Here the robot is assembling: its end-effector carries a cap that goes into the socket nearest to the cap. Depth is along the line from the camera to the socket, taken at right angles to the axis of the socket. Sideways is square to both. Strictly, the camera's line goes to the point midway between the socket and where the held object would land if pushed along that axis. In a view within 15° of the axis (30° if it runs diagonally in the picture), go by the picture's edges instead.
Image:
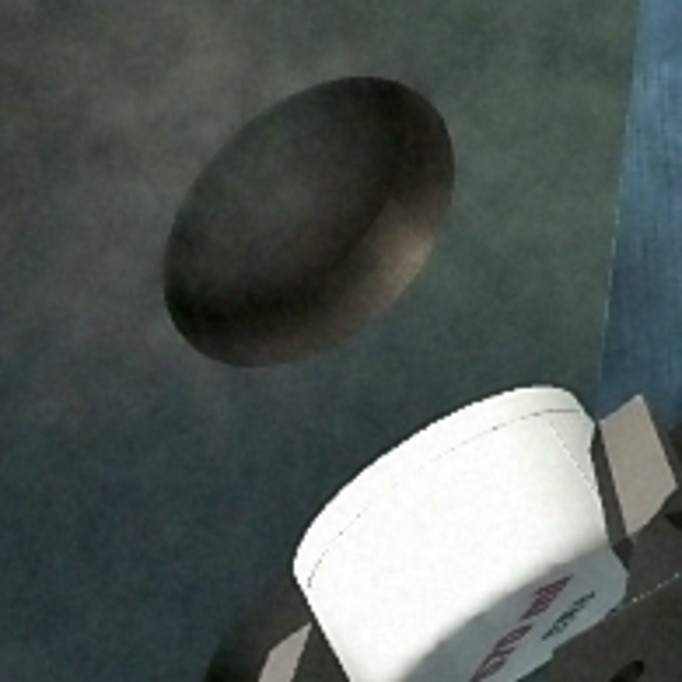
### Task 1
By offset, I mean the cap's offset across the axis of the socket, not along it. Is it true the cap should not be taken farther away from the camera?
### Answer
Yes
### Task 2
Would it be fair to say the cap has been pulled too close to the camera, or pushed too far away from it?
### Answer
pushed
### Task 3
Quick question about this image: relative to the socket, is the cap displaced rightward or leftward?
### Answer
It's displaced leftward.
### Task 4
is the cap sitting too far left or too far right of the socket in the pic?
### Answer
too far left
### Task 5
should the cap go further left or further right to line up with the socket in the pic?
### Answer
further right
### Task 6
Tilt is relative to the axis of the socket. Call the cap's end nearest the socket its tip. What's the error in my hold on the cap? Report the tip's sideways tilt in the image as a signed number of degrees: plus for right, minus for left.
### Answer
10°
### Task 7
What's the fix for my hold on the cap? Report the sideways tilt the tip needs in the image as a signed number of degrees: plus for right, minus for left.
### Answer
-10°
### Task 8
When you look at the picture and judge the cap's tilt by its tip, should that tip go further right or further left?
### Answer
The tip should go further left.
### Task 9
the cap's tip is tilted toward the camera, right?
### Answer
yes
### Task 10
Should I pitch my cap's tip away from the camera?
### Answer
Yes.
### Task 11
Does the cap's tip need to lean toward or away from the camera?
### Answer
It needs to lean away from the camera.
